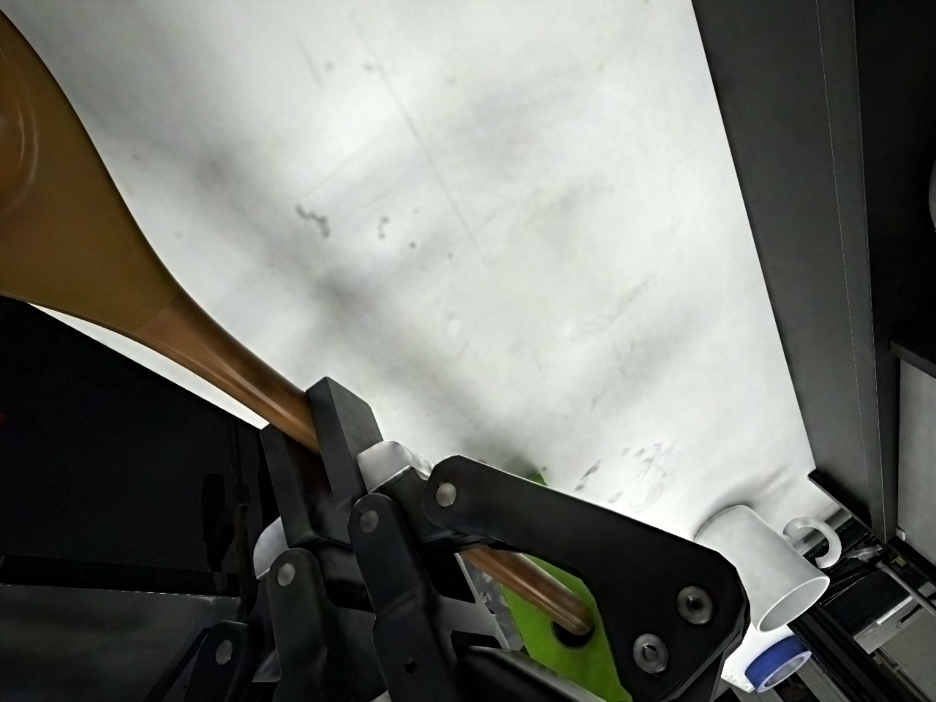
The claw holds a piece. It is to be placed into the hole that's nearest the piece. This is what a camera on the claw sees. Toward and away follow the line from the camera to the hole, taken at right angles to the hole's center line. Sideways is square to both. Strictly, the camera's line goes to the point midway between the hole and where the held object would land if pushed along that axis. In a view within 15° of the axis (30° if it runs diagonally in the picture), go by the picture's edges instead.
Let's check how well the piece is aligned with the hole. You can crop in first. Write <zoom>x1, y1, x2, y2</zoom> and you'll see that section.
<zoom>500, 560, 620, 680</zoom>
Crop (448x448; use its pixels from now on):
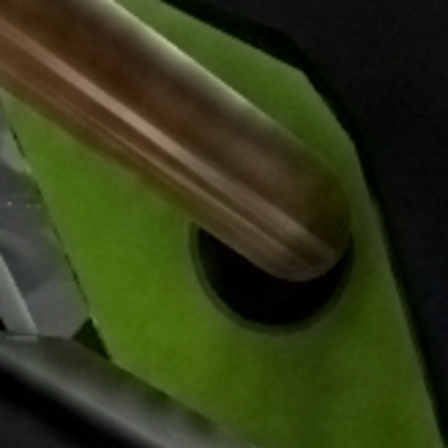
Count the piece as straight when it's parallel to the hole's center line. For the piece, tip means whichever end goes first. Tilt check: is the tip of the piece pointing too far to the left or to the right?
right
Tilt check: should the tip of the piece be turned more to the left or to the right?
left
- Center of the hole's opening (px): [270, 242]
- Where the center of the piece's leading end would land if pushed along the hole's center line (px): [305, 229]
